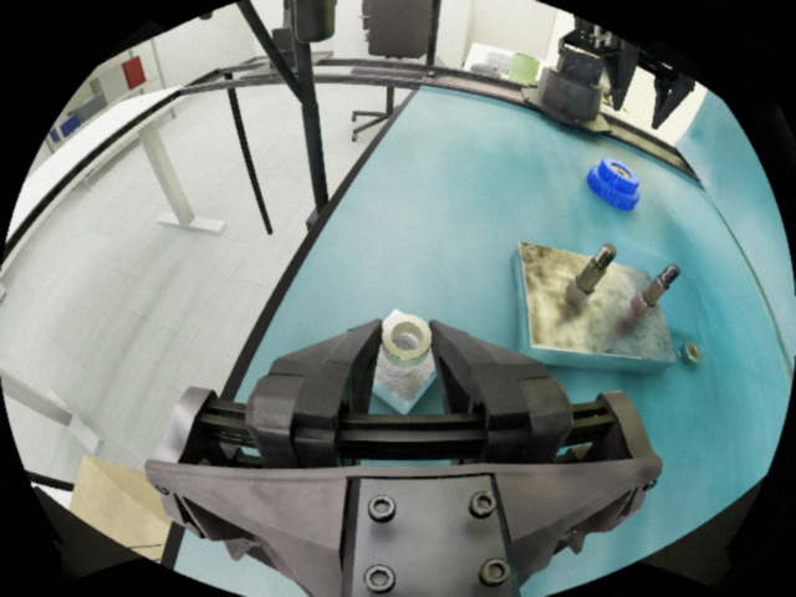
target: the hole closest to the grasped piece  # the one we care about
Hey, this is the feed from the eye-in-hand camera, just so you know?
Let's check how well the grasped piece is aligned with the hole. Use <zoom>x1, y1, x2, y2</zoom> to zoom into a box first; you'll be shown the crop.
<zoom>320, 290, 450, 420</zoom>
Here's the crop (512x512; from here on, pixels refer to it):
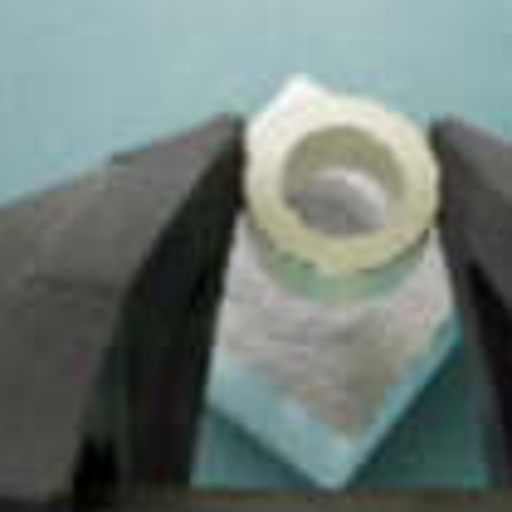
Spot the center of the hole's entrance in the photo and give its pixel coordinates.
[303, 251]
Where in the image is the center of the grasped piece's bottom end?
[337, 219]
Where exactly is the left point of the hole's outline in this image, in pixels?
[212, 238]
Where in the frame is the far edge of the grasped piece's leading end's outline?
[347, 138]
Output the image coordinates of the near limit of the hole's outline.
[291, 335]
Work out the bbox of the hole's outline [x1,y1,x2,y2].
[212, 171, 393, 335]
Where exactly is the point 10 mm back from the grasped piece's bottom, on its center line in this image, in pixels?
[341, 187]
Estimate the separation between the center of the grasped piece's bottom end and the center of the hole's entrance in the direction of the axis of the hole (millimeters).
19 mm
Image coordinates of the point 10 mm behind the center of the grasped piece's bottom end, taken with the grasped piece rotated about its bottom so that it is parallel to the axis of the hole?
[342, 185]
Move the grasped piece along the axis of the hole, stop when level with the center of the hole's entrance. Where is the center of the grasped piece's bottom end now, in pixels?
[327, 276]
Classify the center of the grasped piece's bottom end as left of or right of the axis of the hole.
right
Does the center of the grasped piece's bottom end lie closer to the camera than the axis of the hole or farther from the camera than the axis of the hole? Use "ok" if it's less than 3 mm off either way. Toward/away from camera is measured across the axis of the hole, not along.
closer
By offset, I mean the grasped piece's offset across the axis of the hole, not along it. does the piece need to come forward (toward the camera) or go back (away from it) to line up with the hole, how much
back, 4 mm
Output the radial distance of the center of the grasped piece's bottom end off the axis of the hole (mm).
6 mm
